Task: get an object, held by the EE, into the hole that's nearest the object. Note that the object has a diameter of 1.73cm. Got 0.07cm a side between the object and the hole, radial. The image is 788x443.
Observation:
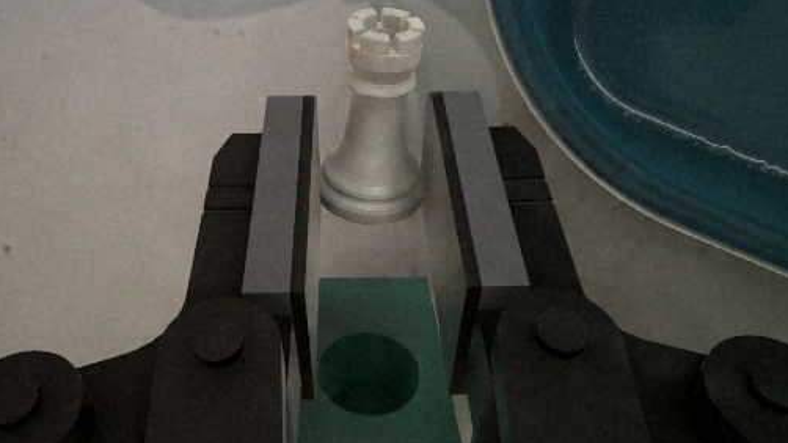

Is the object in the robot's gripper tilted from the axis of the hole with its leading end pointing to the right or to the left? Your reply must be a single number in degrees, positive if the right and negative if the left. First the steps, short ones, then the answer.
Leading end at [369, 193]
20 mm back along its center line: [380, 81]
If it were straight, that would be at [378, 80]
The difference has a component of 1.9 px to the right
At about 7.05 px/mm, that's 1.9 / 7.05 = 0.3 mm
Its back end leans asin(0.3 / 20) = 1° that way, so its leading end points to the left
Answer: -1
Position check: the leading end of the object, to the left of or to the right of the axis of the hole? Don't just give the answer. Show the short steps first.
Leading end at [369, 193], hole at [368, 371]
Gap along the axis ≈ 34.9 mm
Pushed straight in, it lands at [356, 339]
Its miss has a component of 14.5 px to the left
Scale that way ≈ 5.39 px/mm
Offset = 14.5 / 5.39 = 2.7 mm
Answer: Left
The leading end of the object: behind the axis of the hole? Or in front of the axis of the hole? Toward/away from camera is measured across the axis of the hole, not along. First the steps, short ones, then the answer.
Leading end at [369, 193], hole at [368, 371]
Gap along the axis ≈ 34.9 mm
Pushed straight in, it lands at [356, 339]
Its miss has a component of 30.6 px away from the viewer
Scale that way ≈ 4.19 px/mm
Offset = 30.6 / 4.19 = 7.3 mm
Answer: Behind
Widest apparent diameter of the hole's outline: 103 px
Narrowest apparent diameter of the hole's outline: 82 px
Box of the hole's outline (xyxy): [317, 332, 419, 415]
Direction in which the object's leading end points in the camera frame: [-0.06, 0.78, 0.63]
